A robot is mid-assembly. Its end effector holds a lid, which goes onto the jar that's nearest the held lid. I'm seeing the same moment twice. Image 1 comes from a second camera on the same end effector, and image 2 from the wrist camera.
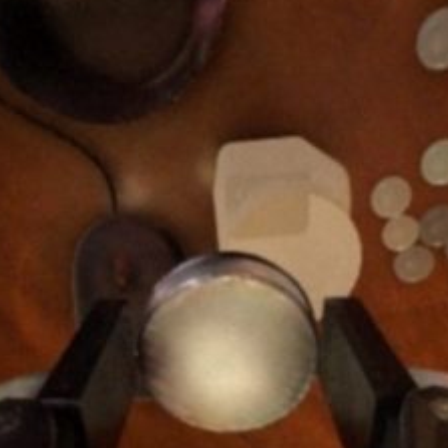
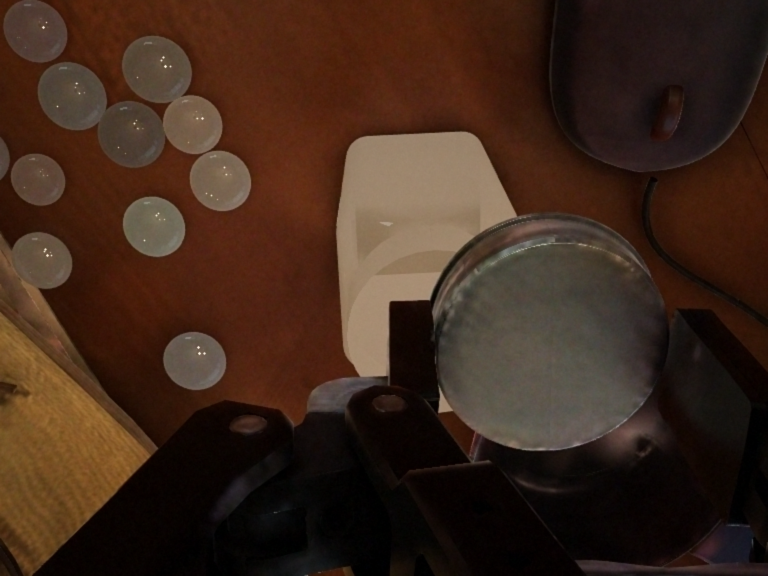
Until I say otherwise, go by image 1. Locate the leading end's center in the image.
(228, 336)
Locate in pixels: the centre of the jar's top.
(293, 265)
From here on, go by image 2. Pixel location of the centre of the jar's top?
(435, 334)
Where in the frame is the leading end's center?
(540, 323)
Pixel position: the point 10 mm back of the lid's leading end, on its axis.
(550, 347)
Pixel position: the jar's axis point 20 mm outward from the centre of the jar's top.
(442, 380)
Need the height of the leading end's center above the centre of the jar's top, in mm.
18.6
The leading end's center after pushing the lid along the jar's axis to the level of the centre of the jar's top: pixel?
(524, 285)
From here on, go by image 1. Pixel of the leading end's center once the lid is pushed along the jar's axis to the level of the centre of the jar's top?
(228, 305)
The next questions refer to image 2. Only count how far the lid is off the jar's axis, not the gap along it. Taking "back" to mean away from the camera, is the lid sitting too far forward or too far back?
too far forward
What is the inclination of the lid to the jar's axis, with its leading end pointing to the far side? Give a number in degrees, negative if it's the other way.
-1
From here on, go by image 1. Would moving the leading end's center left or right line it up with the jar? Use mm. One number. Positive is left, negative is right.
-19.5
